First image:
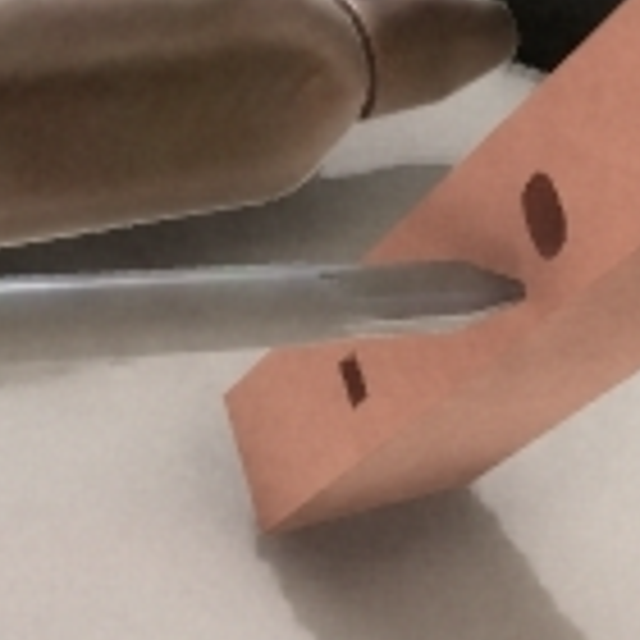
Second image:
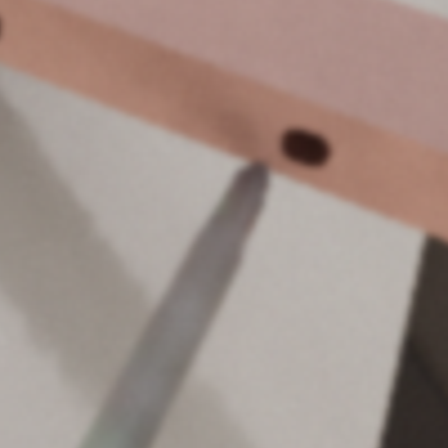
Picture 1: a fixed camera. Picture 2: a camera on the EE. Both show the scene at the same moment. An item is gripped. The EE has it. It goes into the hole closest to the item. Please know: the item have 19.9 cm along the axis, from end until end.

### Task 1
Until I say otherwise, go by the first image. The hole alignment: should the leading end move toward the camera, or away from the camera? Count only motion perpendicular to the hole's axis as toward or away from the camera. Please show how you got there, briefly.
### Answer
The first image: leading end at (522, 292), hole at (544, 215)
The second image: leading end at (262, 165), hole at (305, 148)
Let g be the gap along the axis, d the offset away from the first image's camera, and s the offset downward in the first image
s ≈ 5.2 mm
In the first image it looks 2.5 mm out along the axis: 0.9 g + 0.44 d - 0.01 s = 2.5
In the second image it looks -4.2 mm across the axis (right is positive): -0.97 d - 0.23 s = -4.2
Solving: g = 1.3 mm, d = 3.1 mm
Answer: Toward

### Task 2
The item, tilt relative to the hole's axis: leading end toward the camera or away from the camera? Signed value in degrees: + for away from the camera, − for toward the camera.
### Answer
-6

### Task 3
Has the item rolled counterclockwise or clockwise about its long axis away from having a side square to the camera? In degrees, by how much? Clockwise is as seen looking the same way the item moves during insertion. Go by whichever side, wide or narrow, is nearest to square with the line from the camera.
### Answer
Unclear from this view: probably between 5 degrees clockwise and 24 degrees counterclockwise. A closer look or another angle would help.

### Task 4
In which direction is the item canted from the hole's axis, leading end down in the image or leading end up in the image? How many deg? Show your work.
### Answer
Leading end at (522, 292)
30 mm back along its center line: (94, 315)
If it were straight, that would be at (113, 378)
The difference has a component of 65.6 px up in the image
At about 15.12 px/mm, that's 65.6 / 15.12 = 4.3 mm
Its rear end leans asin(4.3 / 30) = 8° that way, so its leading end points down in the image
Answer: Down, 8 degrees
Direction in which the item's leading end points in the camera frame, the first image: [0.88, -0.03, 0.47]
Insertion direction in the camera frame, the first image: [0.81, -0.16, 0.56]
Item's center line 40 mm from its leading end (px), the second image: (132, 413)
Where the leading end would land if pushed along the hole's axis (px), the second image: (265, 157)
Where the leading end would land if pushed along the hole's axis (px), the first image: (539, 289)

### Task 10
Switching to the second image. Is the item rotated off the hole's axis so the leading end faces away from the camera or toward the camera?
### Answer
Away

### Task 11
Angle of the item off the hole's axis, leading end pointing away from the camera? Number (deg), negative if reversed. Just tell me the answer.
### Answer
+9

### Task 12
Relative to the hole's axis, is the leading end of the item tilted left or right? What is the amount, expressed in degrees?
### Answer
Right, 4 degrees
